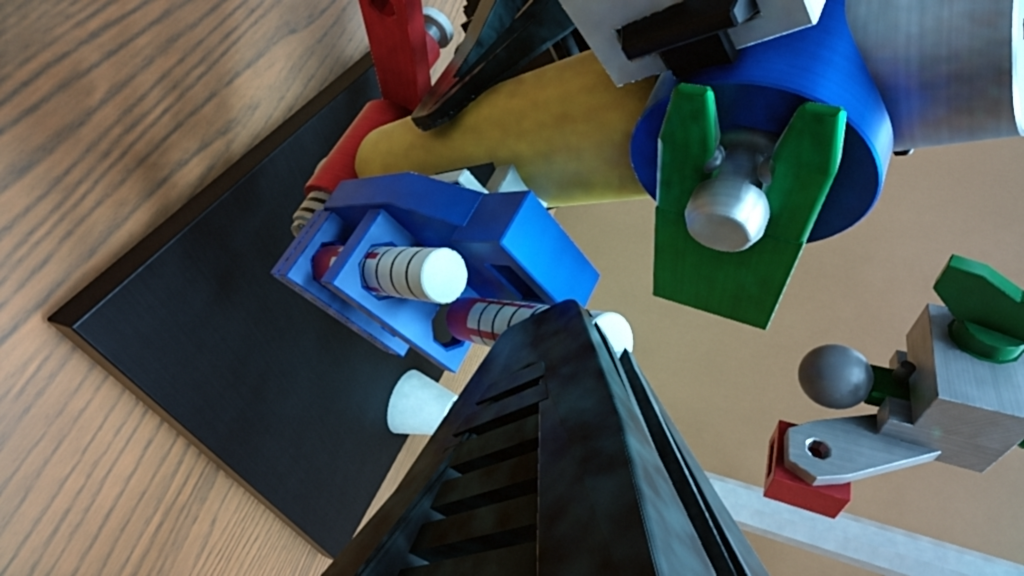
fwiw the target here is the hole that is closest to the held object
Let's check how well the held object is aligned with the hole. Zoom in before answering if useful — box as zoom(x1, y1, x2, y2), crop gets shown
zoom(400, 230, 560, 390)
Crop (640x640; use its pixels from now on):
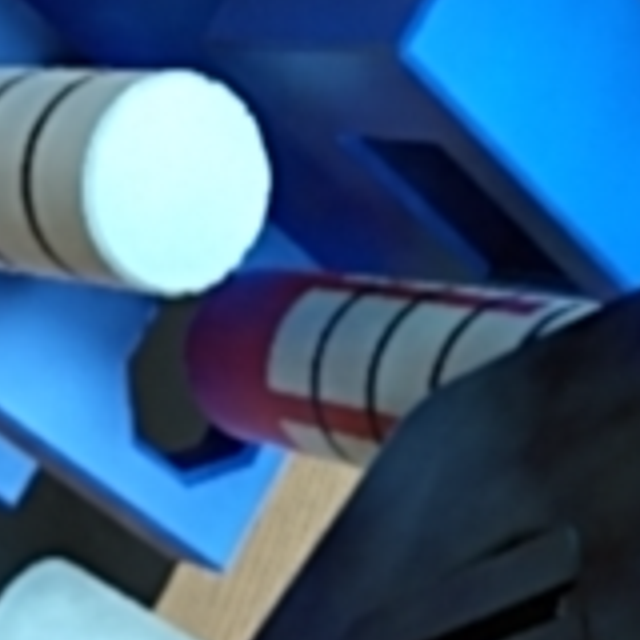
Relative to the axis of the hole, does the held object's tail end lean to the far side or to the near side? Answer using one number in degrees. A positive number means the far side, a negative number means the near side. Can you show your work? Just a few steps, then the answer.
If it were straight, the held object would be seen about 38° from end-on
It's seen about 27° from end-on
Its tail end leans 38 - 27 = 11° to the near side, so its leading end points to the far side
Answer: -11
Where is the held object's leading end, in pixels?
(239, 348)
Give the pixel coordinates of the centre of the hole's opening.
(207, 379)
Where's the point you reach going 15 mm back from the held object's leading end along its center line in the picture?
(384, 376)
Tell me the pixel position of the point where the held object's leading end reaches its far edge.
(302, 361)
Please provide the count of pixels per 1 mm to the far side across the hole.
14.9
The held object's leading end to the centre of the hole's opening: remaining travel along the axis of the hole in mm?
1.9 mm
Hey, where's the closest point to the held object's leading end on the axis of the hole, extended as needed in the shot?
(229, 384)
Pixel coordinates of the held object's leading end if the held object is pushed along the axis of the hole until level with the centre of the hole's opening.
(217, 345)
